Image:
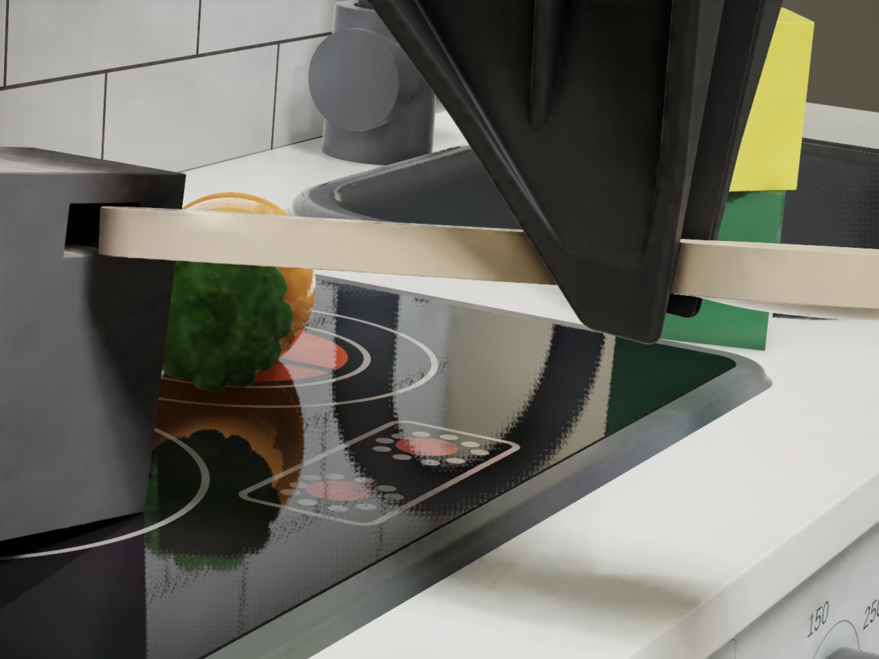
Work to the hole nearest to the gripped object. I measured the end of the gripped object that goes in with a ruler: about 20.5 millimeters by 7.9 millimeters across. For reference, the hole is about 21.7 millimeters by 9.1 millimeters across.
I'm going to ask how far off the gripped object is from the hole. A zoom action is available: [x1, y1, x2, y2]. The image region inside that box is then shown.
[0, 0, 540, 540]
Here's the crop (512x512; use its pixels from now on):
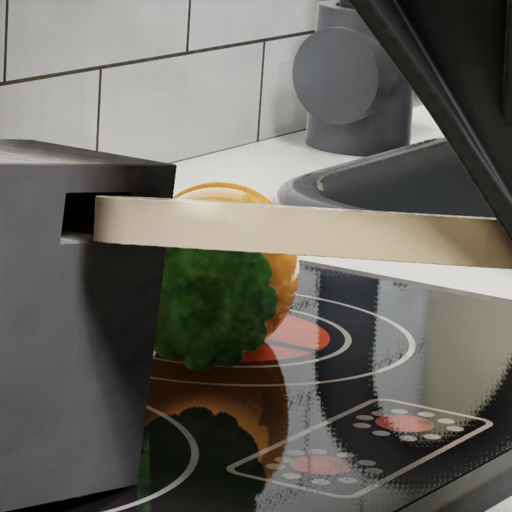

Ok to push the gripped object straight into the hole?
Not yet. Tilt the gripped object's rear end 6° toward the bottom of the picture and 3° nearer to the camera, pivoting on its leading end. Then slide it straight in.
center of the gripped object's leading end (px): (101, 218)
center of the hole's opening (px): (97, 217)
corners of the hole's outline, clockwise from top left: (66, 192), (132, 192), (126, 241), (59, 244)
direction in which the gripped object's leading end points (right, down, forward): [-0.93, -0.07, 0.36]
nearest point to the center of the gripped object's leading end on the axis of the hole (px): (101, 218)
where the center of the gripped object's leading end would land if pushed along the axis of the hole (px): (97, 217)
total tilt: 7°
